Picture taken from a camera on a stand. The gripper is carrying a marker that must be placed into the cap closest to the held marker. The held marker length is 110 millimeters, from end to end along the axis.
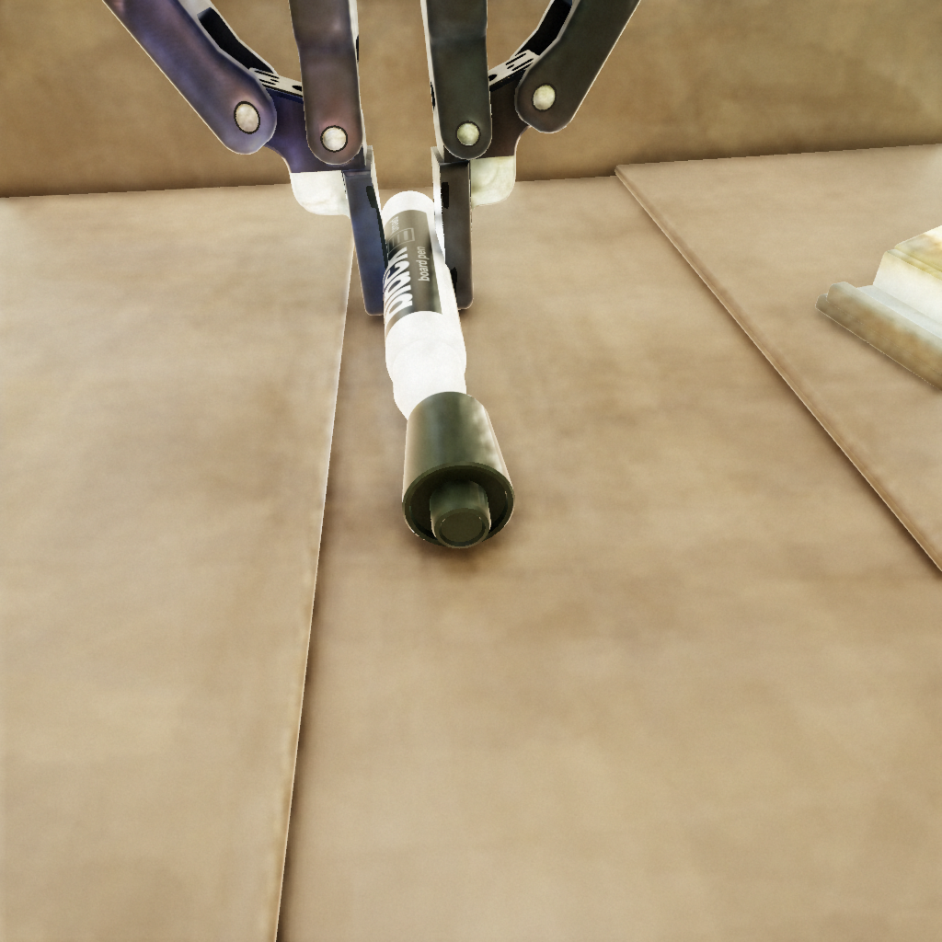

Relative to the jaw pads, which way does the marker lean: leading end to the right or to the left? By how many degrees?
0 deg

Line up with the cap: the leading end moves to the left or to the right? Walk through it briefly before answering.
Leading end at [433, 420], cap at [448, 425]
Gap along the axis ≈ 2.4 mm
Pushed straight in, it lands at [434, 428]
Its miss has a component of 14.5 px to the left
Scale that way ≈ 5.42 px/mm
Offset = 14.5 / 5.42 = 2.7 mm
Final answer: Right

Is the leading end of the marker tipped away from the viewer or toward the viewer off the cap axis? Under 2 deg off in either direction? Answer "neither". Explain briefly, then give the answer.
Leading end at [433, 420]
50 mm back along its center line: [420, 304]
If it were straight, that would be at [421, 303]
The difference has a component of 1.5 px away from the viewer
At about 3.83 px/mm, that's 1.5 / 3.83 = 0.4 mm
Its tail end leans asin(0.4 / 50) = 0° that way
Final answer: neither
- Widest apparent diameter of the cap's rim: 79 px
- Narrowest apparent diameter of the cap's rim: 65 px
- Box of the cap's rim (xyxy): [408, 392, 487, 457]
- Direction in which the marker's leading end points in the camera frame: [0.11, 0.62, -0.78]
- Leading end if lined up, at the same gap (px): [447, 418]
